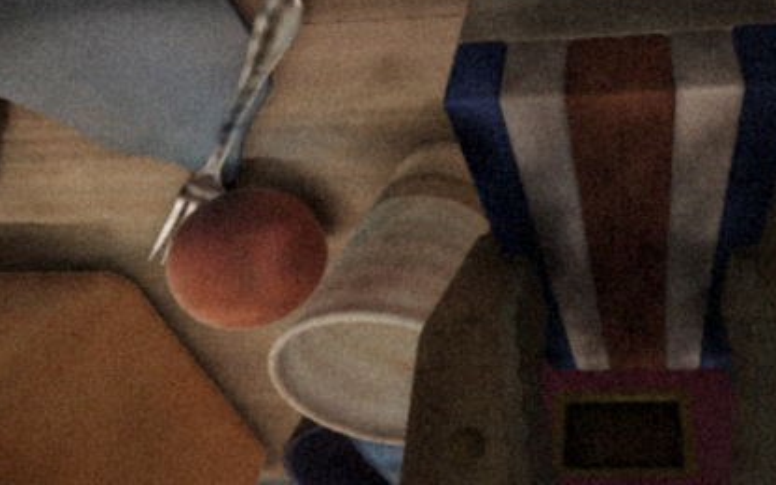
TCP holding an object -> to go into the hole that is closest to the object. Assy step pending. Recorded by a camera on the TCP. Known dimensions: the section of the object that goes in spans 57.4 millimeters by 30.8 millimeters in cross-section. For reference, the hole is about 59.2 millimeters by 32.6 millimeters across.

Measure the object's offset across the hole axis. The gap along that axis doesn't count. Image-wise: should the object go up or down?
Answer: Down

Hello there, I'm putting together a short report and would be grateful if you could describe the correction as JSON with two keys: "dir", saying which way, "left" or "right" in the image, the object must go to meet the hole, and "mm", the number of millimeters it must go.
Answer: {"dir": "left", "mm": 10.7}

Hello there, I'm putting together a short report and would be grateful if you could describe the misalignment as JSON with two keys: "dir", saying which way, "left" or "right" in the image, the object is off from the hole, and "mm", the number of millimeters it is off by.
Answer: {"dir": "right", "mm": 10.7}
